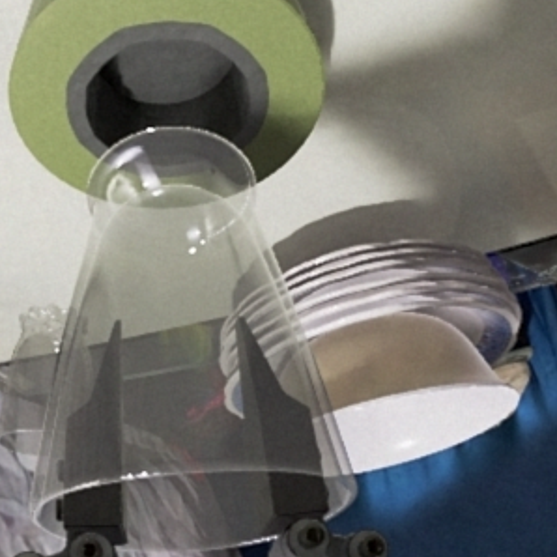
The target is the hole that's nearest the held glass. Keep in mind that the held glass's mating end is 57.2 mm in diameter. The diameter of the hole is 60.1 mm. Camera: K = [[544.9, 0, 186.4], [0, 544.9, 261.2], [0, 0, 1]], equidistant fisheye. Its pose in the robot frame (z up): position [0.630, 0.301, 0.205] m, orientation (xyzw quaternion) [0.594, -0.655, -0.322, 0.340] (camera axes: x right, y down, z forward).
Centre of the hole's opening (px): [167, 107]
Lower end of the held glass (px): [171, 192]
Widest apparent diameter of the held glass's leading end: 165 px
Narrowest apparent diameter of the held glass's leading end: 122 px
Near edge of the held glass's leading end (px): [167, 124]
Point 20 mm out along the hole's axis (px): [170, 145]
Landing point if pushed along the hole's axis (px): [168, 130]
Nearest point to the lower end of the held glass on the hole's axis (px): [171, 168]
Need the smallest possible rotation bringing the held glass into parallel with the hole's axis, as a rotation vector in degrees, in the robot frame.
[-1, -6, 0]
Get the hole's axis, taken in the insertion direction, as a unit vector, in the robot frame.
[0.00, 0.00, -1.00]
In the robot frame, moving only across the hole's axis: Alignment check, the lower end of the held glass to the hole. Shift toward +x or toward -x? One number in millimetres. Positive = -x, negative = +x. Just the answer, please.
-11.4
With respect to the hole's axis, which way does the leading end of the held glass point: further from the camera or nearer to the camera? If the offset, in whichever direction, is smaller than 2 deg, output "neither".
Further
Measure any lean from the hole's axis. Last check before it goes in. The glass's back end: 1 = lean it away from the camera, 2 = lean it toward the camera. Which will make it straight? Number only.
1
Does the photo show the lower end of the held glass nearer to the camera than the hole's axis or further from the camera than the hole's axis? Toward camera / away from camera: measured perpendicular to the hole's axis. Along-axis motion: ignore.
Further
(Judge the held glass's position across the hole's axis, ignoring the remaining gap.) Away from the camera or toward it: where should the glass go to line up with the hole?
Toward it
